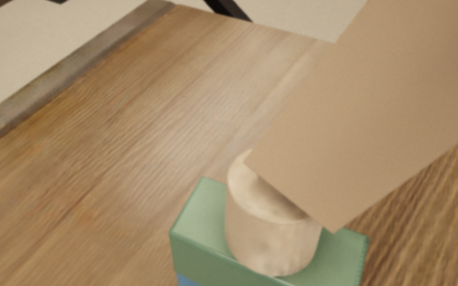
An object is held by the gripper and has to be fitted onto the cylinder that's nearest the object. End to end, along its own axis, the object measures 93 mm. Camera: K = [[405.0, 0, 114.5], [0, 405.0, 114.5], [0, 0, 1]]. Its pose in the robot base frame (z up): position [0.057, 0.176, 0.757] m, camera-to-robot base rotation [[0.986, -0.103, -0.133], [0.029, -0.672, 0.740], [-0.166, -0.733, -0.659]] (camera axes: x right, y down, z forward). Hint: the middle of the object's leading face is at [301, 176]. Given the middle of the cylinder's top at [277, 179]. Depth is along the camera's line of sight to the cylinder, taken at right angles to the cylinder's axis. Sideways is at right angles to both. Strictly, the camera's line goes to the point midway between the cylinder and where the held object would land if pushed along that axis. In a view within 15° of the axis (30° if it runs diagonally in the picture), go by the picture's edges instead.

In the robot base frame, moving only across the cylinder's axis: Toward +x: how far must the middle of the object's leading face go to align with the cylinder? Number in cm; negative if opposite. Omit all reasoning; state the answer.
-0.4
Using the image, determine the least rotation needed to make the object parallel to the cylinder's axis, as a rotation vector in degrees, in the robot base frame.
[-10, -18, 0]
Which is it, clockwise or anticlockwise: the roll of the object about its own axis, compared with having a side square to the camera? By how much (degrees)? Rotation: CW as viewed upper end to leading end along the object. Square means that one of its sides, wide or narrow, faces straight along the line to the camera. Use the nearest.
6.6 degrees anticlockwise
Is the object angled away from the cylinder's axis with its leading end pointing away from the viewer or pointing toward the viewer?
away
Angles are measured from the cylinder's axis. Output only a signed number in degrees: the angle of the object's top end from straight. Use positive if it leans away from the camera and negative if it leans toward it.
-2.7
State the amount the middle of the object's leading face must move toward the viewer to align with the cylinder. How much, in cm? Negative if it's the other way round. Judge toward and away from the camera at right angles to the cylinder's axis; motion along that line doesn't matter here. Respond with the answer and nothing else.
-0.4
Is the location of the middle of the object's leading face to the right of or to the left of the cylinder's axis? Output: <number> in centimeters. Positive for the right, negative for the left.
0.6
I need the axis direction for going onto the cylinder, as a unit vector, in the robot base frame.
[0.00, 0.00, -1.00]
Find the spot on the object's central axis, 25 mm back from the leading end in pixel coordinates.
[357, 122]
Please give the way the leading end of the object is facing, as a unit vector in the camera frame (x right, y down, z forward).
[-0.14, 0.60, 0.79]
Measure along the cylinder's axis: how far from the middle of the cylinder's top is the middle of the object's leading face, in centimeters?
0.8 cm
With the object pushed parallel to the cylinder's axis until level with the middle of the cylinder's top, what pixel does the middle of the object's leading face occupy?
[297, 194]
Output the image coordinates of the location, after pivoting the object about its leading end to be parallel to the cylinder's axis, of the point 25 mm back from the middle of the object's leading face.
[316, 107]
